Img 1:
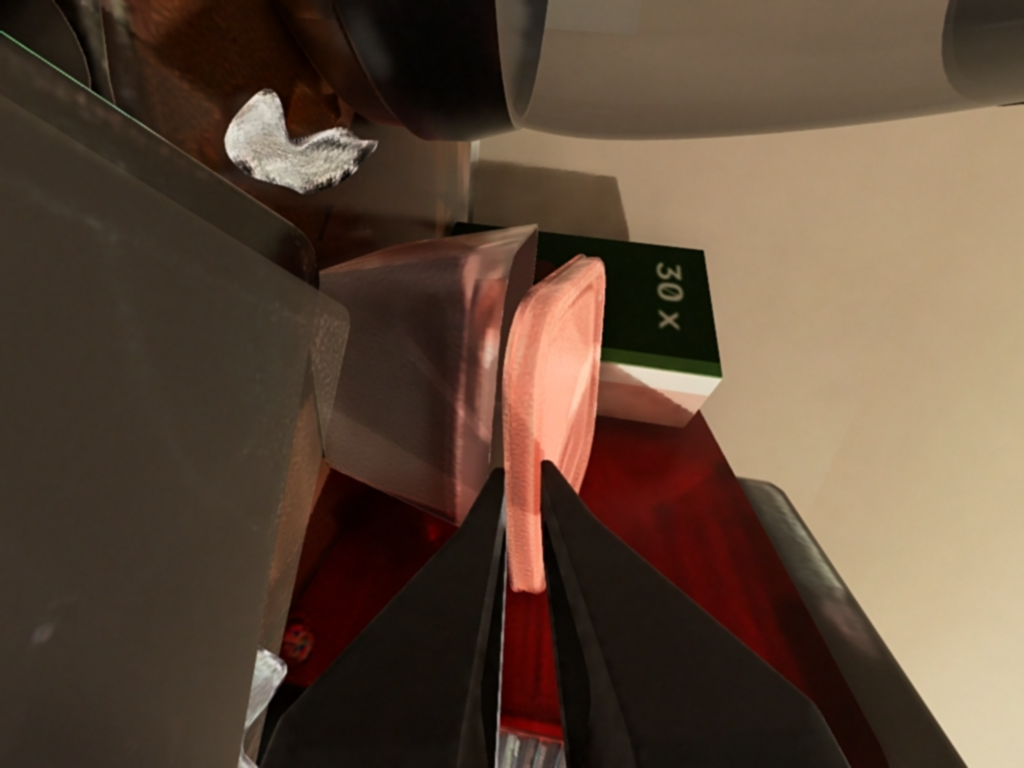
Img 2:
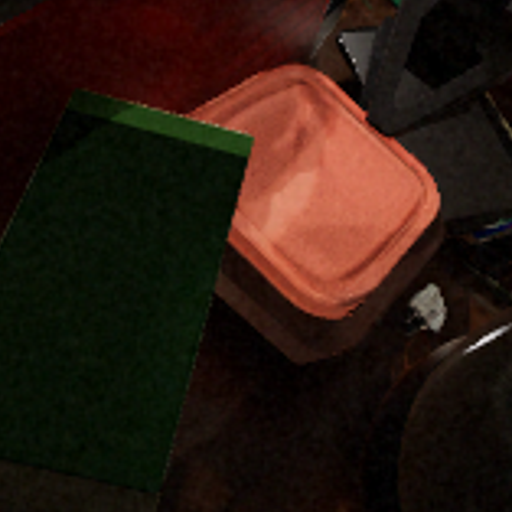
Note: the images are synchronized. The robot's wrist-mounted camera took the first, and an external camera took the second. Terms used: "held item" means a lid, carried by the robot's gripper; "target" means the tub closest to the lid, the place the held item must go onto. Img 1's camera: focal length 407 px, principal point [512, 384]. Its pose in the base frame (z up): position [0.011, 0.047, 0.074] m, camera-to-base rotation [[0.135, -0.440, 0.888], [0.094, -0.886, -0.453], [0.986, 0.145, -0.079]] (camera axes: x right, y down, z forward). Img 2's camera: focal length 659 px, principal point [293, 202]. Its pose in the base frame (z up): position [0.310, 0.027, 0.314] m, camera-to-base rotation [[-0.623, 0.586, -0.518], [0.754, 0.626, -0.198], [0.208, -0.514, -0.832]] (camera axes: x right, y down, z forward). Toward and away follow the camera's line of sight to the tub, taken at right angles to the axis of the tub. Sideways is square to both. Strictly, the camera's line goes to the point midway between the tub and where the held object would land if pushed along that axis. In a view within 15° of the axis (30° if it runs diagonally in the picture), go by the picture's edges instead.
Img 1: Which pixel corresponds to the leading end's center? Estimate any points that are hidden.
[555, 407]
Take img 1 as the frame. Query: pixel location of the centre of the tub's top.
[514, 367]
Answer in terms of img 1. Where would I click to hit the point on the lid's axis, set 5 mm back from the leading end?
[567, 408]
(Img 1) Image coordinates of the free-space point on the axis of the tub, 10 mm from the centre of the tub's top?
[540, 370]
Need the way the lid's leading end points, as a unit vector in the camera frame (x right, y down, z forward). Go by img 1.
[-0.94, -0.13, 0.32]
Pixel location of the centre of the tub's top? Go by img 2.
[319, 221]
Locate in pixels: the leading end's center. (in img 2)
[308, 180]
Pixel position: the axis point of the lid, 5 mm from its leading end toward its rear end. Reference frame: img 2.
[313, 173]
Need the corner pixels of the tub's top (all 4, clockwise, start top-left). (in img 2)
[161, 220], [306, 101], [460, 222], [336, 375]
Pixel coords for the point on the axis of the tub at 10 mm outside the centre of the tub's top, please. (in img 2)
[324, 210]
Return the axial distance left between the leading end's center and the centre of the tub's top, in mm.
17.6 mm
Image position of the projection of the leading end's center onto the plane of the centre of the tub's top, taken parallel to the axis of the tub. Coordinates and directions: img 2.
[299, 200]
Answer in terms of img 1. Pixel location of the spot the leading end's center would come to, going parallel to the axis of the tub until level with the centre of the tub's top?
[510, 400]
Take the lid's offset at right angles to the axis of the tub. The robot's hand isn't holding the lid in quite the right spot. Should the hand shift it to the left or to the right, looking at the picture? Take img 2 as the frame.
It should shift it to the right.
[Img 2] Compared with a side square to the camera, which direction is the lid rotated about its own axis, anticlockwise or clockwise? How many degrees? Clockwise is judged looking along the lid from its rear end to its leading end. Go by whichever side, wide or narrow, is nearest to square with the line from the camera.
clockwise, 9 degrees
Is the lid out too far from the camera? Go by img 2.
Yes
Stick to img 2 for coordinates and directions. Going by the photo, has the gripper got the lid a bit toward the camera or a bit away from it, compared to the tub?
A bit away from the camera, 6.1 mm.
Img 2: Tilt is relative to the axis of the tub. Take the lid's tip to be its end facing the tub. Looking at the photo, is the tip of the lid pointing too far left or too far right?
It's pointing too far left.
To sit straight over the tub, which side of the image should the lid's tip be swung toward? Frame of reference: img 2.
Right
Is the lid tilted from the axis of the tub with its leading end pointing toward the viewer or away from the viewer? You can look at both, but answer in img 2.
toward
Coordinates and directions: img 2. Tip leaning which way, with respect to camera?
Toward the camera.
